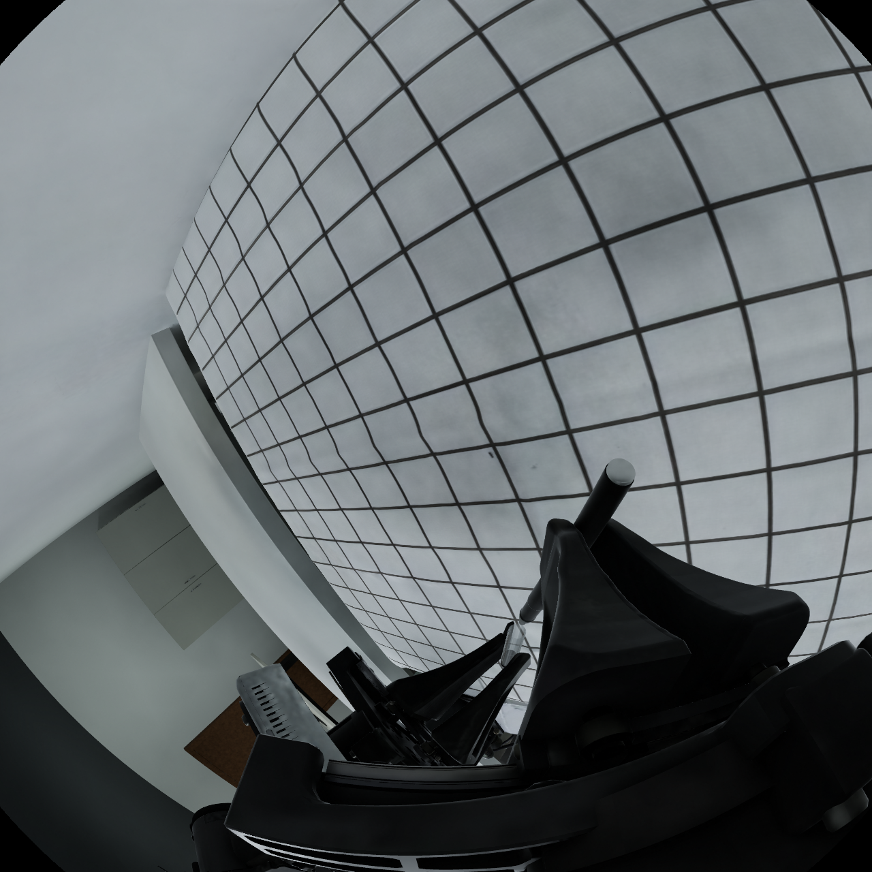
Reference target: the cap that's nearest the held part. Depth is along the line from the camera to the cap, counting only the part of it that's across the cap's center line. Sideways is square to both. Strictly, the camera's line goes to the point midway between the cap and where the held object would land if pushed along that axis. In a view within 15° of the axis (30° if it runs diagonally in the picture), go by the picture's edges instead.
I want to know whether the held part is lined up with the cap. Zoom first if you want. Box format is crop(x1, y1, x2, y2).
crop(470, 570, 570, 670)
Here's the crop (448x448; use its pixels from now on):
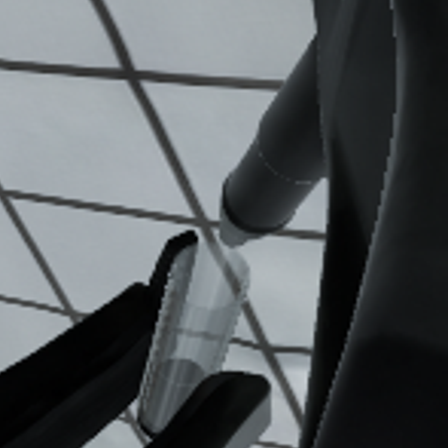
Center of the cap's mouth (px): (210, 275)
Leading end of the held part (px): (232, 233)
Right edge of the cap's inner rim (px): (247, 284)
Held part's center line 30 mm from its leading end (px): (287, 159)
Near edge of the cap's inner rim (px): (201, 307)
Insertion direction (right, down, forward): [0.02, 0.83, 0.55]
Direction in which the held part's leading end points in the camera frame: [0.00, 0.66, 0.75]
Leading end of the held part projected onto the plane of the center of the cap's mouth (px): (224, 261)

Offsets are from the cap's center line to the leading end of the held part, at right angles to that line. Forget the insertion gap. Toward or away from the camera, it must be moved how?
Toward the camera

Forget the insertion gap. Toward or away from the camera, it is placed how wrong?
Too far away from the camera

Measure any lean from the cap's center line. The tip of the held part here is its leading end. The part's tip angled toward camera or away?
away

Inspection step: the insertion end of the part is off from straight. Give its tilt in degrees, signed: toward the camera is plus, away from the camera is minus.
-14°

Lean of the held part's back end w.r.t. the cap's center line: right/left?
Right

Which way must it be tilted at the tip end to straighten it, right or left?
right
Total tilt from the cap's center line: 15°
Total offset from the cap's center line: 2.7 mm
